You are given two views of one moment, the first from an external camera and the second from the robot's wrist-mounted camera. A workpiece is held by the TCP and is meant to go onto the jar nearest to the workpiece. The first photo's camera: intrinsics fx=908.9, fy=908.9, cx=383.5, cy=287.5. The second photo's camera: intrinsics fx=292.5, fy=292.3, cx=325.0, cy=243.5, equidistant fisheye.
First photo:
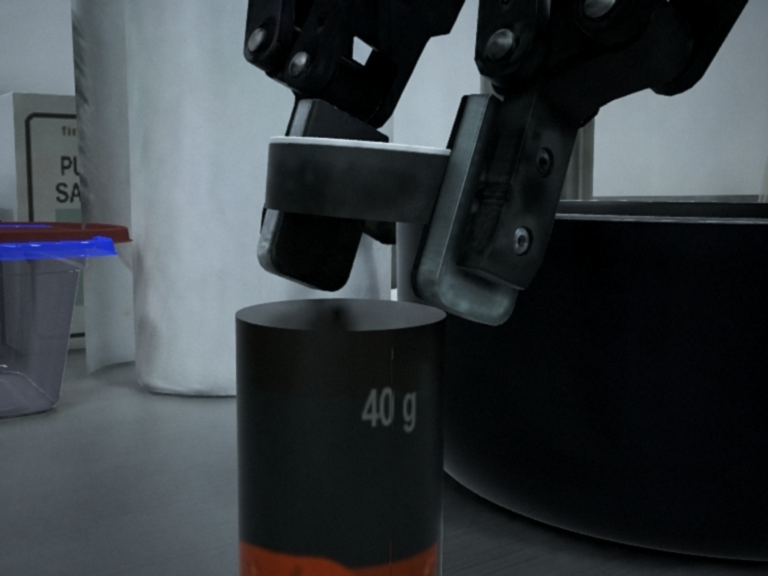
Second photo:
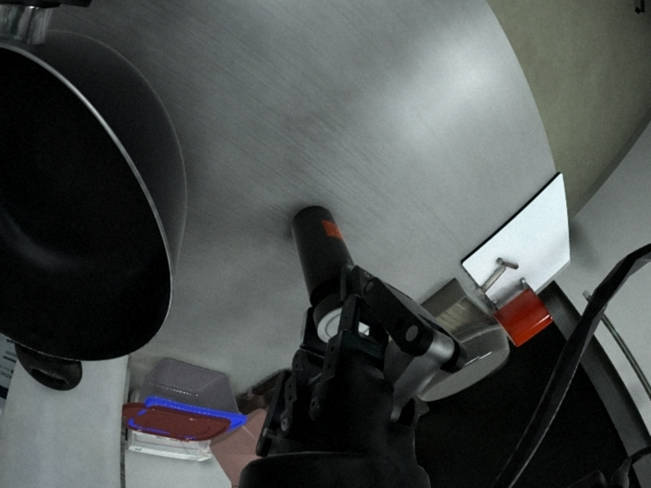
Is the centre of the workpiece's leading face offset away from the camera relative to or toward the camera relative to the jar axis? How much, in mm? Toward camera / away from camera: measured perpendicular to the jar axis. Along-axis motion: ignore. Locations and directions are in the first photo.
toward, 0.5 mm
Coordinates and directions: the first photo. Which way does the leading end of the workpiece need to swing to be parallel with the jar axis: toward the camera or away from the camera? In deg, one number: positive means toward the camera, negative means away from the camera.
0
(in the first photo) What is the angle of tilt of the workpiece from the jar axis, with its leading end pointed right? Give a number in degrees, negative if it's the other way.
-4
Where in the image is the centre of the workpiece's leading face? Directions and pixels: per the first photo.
(372,215)
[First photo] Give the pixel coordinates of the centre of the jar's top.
(341,311)
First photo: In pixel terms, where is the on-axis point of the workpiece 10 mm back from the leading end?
(376,163)
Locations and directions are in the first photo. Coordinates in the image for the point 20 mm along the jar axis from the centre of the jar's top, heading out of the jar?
(341,207)
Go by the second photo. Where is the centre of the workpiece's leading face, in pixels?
(343,311)
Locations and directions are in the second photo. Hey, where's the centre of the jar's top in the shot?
(337,295)
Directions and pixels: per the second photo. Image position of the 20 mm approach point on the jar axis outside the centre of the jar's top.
(345,317)
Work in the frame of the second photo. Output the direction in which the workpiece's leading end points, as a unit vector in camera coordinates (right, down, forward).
[-0.21, -0.59, 0.78]
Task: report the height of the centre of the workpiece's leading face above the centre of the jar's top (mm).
18.5 mm
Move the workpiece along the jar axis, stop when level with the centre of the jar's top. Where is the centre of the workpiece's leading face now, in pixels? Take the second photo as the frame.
(336,290)
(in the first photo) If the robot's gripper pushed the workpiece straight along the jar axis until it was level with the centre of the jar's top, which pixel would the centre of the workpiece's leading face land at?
(371,312)
